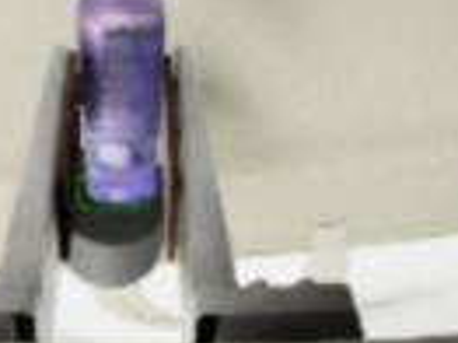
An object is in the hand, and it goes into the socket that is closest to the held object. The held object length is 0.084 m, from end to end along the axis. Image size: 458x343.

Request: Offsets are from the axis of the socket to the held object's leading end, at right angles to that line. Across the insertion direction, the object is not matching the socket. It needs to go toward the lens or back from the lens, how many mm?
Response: Back from the lens, 12.5 mm.
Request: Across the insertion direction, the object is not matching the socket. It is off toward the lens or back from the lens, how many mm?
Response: Toward the lens, 12.5 mm.
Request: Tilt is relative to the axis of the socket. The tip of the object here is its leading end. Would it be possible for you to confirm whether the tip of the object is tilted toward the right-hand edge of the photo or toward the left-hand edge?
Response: It is tilted toward the right-hand edge.
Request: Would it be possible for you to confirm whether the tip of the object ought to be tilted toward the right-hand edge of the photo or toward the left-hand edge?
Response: It ought to be tilted toward the left-hand edge.
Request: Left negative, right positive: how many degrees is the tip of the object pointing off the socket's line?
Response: 2°
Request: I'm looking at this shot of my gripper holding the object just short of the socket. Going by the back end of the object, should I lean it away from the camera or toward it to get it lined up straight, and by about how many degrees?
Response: Toward the camera, 4°
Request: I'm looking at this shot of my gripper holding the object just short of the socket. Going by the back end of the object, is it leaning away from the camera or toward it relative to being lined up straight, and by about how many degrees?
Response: Away from the camera, 4°
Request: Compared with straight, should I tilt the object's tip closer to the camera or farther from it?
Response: Farther from the camera.
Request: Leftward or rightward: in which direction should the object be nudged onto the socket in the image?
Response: Leftward
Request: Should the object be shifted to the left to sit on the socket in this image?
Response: Yes
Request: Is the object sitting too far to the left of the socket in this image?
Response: No
